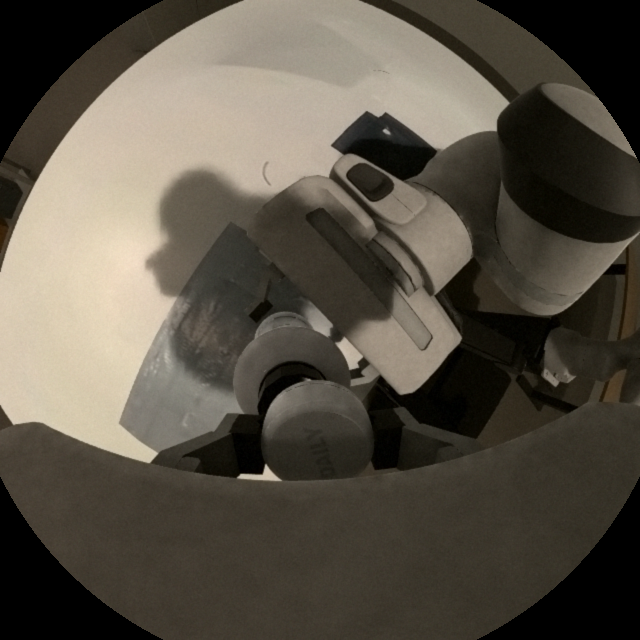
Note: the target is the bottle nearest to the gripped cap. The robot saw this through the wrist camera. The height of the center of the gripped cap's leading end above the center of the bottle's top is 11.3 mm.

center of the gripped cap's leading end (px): x=316, y=426
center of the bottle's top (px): x=297, y=411
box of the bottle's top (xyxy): [258, 374, 335, 443]
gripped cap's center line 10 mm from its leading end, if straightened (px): x=321, y=440
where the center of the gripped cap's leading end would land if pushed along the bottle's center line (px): x=312, y=414
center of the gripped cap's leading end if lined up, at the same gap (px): x=299, y=423
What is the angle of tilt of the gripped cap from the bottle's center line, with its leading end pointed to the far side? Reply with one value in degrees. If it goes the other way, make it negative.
+1
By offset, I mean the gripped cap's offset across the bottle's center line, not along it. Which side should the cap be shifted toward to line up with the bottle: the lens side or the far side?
the lens side
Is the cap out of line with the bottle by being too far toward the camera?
No
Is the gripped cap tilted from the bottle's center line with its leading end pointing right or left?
right
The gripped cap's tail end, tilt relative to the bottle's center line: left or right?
left
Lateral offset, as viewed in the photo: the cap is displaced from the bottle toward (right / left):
Right
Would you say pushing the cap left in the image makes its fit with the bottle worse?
No
